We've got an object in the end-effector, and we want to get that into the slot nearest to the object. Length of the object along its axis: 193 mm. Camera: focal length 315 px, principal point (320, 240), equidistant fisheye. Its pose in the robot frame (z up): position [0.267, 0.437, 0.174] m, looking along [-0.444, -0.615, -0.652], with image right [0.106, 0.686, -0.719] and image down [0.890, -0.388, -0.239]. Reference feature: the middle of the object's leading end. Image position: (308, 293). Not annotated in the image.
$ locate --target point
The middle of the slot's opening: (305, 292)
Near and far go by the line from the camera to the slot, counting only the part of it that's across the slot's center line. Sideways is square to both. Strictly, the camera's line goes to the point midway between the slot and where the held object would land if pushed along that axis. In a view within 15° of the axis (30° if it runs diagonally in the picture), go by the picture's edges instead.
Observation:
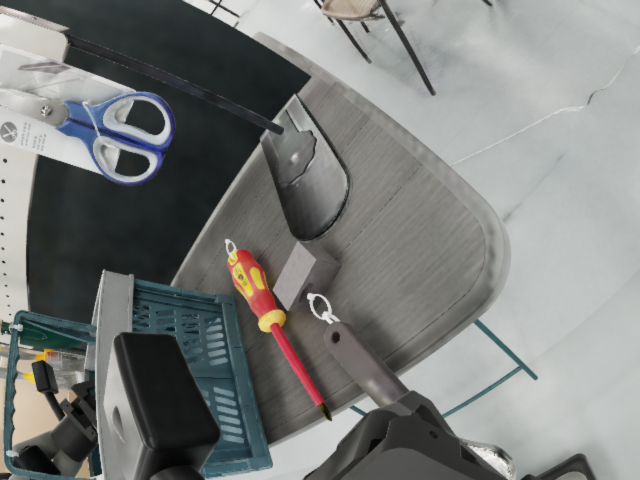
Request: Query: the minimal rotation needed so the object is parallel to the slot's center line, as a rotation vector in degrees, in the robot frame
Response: [0, 0, -1]

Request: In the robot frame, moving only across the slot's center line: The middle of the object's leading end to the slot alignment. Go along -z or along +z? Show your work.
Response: Move right ≈ -1.3 mm, along [-0.54, 0.68, -0.49]
Move to the far side ≈ -1.7 mm, along [0.30, -0.39, -0.87]
z: -1.3 × -0.49 + -1.7 × -0.87 = 2.1 mm
Final answer: +z

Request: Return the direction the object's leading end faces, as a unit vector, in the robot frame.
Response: [-0.77, -0.63, 0.00]
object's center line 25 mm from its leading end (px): (326, 313)
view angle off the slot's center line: 48°
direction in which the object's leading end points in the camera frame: [-0.51, -0.44, 0.74]
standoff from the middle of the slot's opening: 1.3 mm
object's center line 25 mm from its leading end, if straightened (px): (326, 314)
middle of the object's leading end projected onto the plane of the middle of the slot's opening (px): (308, 293)
